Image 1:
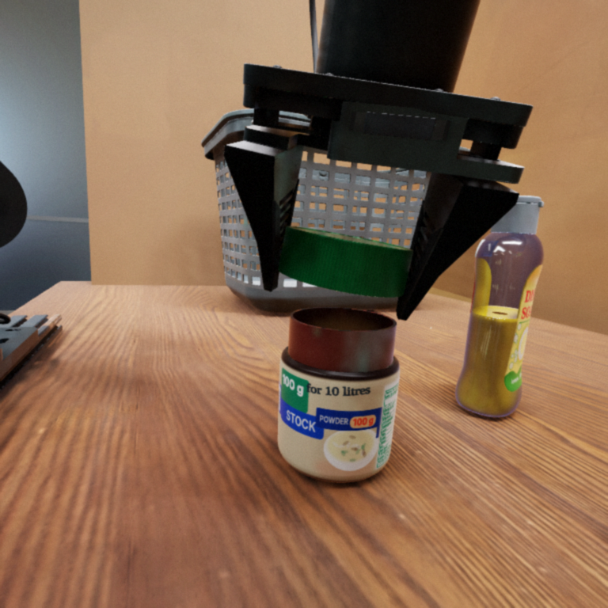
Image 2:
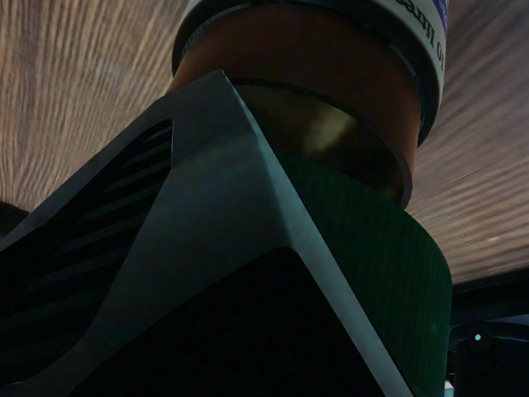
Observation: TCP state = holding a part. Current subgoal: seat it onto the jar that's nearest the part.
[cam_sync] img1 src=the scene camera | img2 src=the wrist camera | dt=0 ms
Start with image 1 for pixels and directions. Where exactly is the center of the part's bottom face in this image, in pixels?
[340, 280]
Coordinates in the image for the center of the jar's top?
[342, 317]
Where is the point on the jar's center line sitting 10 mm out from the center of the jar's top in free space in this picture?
[343, 300]
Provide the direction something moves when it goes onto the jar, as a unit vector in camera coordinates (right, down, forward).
[-0.05, 0.98, 0.18]
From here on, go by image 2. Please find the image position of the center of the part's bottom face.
[271, 267]
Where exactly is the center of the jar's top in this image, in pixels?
[276, 177]
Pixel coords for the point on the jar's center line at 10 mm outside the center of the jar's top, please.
[265, 214]
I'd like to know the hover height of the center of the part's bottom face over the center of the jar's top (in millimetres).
21.3
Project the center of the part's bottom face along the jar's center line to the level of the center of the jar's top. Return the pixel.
[294, 182]
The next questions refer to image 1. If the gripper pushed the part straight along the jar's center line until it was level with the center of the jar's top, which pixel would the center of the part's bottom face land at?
[337, 318]
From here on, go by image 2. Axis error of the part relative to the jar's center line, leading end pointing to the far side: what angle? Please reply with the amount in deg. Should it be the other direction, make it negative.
7.2
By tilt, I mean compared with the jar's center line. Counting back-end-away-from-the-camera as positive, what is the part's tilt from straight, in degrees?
-7.2 degrees
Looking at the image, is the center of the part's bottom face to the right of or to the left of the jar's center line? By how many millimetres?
4.3 mm right
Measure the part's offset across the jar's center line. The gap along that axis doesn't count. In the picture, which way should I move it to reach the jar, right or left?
left
